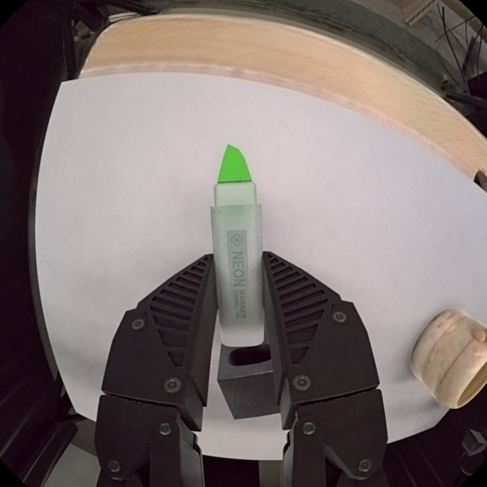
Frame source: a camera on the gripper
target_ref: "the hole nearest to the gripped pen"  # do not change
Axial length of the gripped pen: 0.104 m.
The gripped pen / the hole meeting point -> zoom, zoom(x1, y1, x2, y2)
zoom(50, 140, 320, 410)
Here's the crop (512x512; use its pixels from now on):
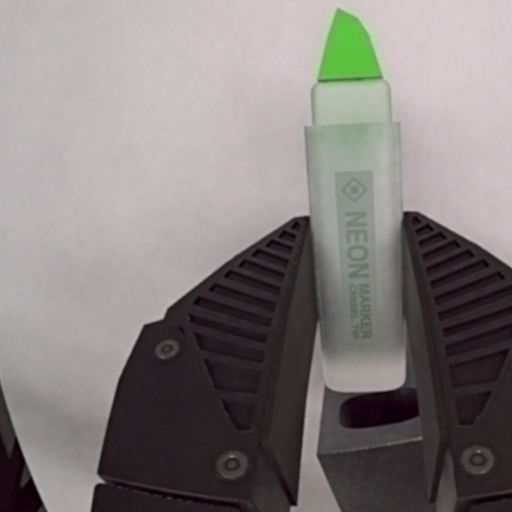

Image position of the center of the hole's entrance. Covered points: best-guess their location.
(381, 407)

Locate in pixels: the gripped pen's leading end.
(365, 381)

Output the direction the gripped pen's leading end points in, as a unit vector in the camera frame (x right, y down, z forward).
[0.04, 0.98, 0.19]

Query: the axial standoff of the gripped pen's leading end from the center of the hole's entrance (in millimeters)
6.8

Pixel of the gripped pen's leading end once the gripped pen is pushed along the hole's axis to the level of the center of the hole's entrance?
(369, 397)

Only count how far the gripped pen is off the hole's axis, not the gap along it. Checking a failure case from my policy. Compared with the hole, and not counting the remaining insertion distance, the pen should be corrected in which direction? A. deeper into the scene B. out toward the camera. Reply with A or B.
B

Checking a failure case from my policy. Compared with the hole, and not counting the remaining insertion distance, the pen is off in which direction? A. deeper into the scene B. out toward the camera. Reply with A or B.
A

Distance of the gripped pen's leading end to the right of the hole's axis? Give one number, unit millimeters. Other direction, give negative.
-2.6

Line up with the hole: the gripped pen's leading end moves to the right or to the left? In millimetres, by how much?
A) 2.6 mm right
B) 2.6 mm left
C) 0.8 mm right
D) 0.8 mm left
A
